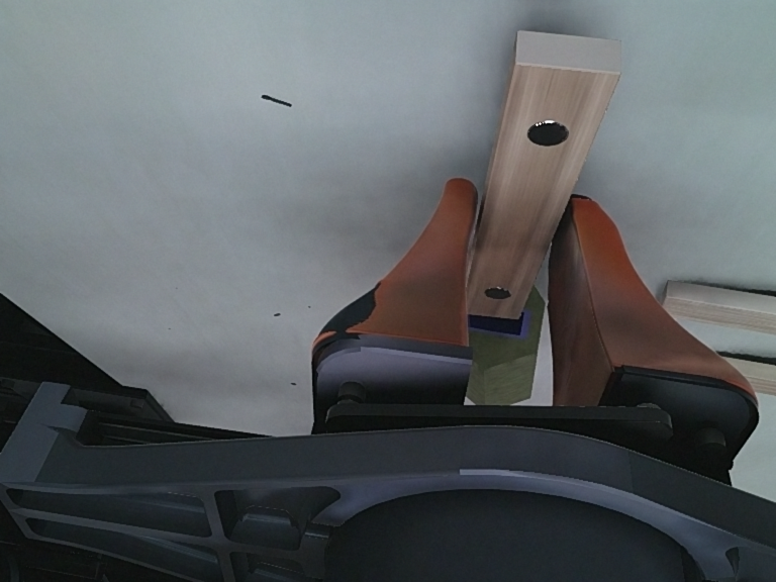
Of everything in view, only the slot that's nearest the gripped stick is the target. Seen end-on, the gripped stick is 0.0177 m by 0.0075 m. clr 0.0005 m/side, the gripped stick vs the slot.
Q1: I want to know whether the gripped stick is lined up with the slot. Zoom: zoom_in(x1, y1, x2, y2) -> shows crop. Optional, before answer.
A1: zoom_in(380, 200, 590, 410)
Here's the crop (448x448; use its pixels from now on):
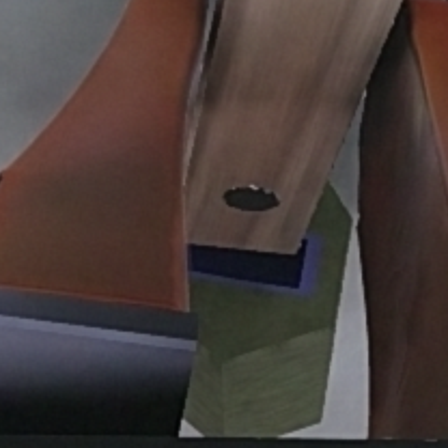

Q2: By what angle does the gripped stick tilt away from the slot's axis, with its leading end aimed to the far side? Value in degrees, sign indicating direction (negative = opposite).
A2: 1

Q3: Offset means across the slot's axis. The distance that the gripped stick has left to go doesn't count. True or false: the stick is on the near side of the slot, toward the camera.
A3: True

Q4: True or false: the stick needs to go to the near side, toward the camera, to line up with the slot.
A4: False

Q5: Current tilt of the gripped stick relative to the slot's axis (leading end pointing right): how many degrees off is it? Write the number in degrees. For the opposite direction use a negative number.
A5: -7

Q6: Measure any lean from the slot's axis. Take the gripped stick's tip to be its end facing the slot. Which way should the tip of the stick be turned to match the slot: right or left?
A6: Right

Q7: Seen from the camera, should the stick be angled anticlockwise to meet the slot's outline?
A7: No

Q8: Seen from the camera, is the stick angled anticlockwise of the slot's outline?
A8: Yes

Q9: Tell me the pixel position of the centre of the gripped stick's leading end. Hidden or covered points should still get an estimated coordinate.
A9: (235, 225)

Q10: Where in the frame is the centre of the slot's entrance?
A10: (242, 254)

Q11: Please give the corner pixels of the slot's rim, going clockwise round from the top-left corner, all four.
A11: (188, 219), (307, 239), (299, 289), (177, 269)

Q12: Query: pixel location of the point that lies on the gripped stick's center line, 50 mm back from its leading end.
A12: (287, 54)

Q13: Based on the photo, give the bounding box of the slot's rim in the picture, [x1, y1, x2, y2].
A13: [177, 219, 307, 289]

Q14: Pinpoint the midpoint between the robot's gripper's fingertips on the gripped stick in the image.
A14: (285, 51)

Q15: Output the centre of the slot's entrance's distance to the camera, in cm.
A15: 24.6 cm

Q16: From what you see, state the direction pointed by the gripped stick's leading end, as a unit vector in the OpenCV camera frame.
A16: [0.01, 0.41, 0.91]

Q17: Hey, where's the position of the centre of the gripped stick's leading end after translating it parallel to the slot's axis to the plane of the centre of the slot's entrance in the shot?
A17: (235, 279)

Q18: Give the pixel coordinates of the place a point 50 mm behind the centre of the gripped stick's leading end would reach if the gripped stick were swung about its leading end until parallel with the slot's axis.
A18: (232, 48)
